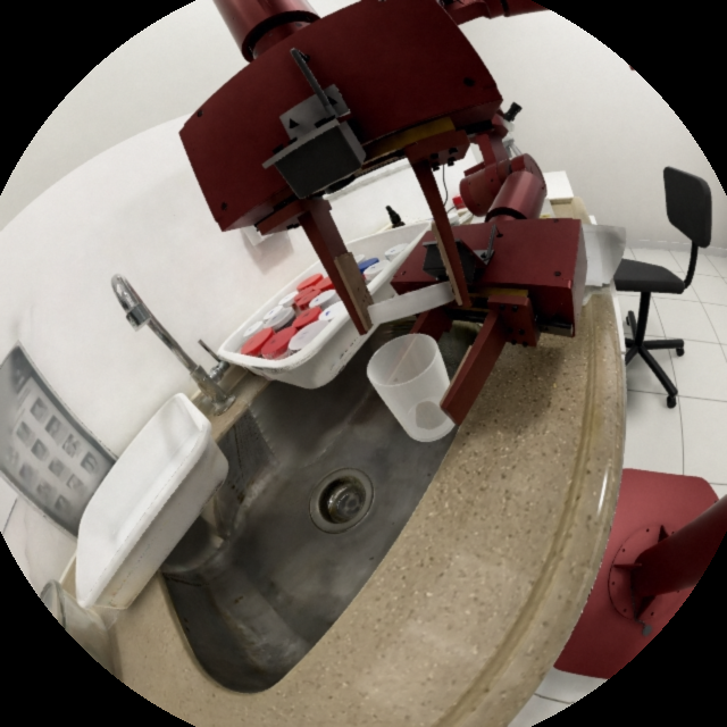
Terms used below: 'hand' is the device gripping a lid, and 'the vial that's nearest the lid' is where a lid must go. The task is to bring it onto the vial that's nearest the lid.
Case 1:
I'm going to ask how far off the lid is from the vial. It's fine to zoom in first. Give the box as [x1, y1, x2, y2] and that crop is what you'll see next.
[320, 250, 510, 440]
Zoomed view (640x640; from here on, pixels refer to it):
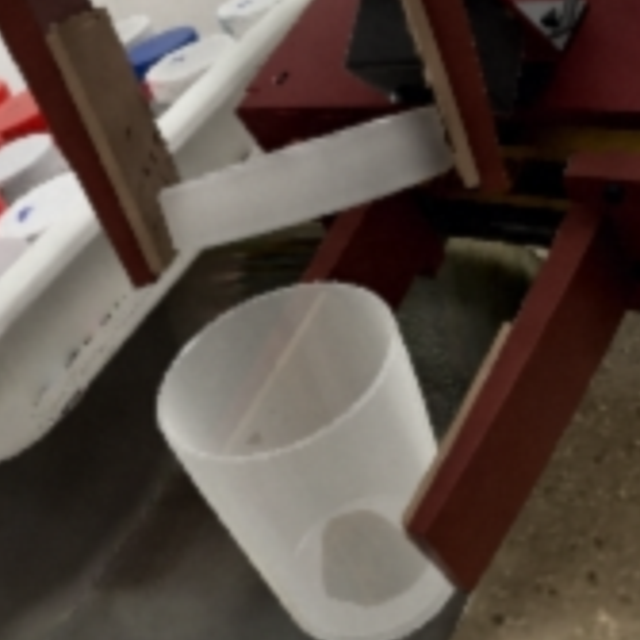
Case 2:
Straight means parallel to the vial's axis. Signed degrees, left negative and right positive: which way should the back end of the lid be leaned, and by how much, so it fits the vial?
-7°
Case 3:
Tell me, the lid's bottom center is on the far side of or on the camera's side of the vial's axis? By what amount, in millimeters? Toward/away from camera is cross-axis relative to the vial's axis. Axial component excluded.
6.7 mm to the far side
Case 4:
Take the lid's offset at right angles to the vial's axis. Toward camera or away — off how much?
6.7 mm away from the camera.
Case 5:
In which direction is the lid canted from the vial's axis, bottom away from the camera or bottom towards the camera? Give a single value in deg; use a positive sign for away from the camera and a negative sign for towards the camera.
-23
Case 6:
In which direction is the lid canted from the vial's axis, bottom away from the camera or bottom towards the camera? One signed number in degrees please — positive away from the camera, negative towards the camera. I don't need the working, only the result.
-23
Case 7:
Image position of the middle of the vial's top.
(271, 362)
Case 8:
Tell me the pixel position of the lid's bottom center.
(315, 204)
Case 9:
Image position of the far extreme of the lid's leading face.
(298, 199)
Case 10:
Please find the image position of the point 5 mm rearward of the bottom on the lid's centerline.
(304, 172)
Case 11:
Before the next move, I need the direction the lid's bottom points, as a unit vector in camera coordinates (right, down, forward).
[0.33, 0.92, 0.20]
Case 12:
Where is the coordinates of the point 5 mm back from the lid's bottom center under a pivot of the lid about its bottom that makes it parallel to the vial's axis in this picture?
(303, 176)
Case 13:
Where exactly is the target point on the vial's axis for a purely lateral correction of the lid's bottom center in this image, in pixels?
(225, 269)
